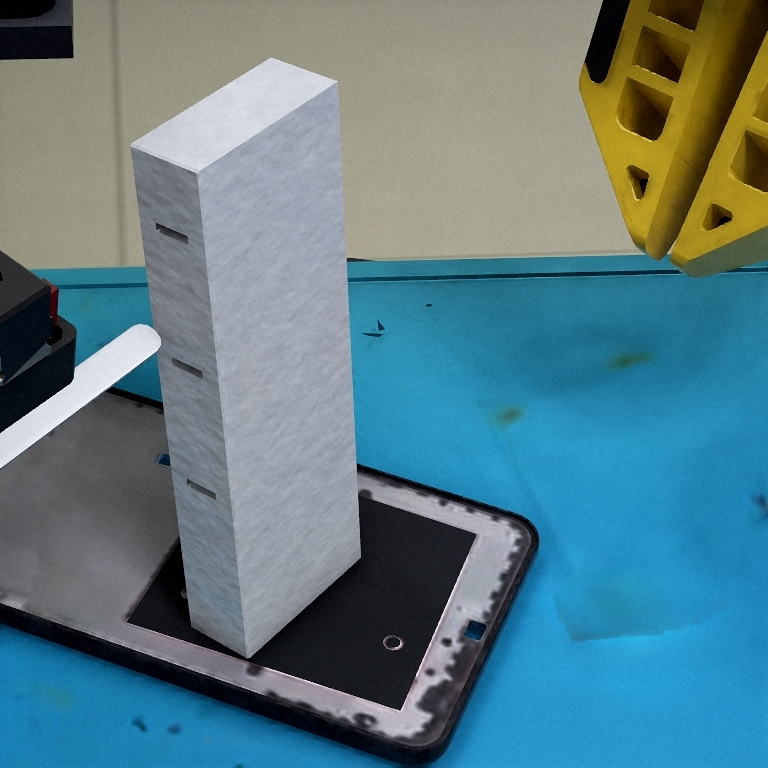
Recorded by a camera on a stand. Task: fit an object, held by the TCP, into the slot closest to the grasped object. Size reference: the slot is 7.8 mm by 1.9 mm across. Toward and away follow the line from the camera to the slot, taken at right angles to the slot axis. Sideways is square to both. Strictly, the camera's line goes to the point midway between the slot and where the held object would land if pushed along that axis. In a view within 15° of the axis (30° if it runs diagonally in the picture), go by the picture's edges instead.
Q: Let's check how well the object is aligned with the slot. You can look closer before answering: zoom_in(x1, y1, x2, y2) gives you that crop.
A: zoom_in(40, 240, 240, 440)
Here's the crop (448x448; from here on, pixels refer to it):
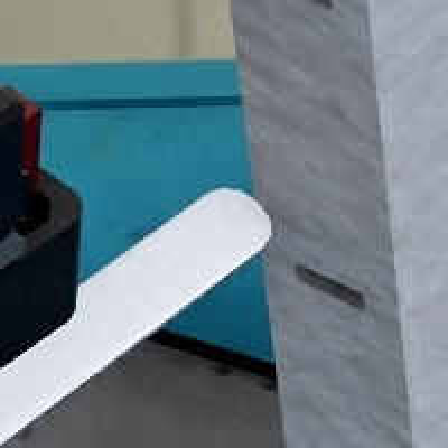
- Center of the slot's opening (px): [330, 287]
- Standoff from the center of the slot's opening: 0.4 mm
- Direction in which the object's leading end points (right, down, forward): [0.61, -0.52, 0.61]
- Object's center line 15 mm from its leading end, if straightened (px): [133, 293]
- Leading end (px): [257, 205]
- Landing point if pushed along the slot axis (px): [261, 202]
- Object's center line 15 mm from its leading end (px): [134, 296]

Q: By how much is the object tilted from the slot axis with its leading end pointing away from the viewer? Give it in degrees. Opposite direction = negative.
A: 0
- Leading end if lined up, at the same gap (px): [326, 289]

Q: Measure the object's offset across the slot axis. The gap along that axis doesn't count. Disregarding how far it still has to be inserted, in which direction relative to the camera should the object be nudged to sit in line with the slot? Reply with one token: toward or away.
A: toward

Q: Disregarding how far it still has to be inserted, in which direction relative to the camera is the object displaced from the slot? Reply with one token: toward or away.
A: away

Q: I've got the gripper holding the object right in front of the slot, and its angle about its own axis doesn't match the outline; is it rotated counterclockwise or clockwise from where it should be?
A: It's rotated 31° clockwise from where it should be.

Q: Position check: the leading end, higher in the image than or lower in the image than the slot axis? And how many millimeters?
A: Higher, 9.2 mm

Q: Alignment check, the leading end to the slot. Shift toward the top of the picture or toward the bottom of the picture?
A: Down

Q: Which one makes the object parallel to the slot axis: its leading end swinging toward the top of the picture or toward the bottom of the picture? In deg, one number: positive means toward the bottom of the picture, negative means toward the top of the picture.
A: 1
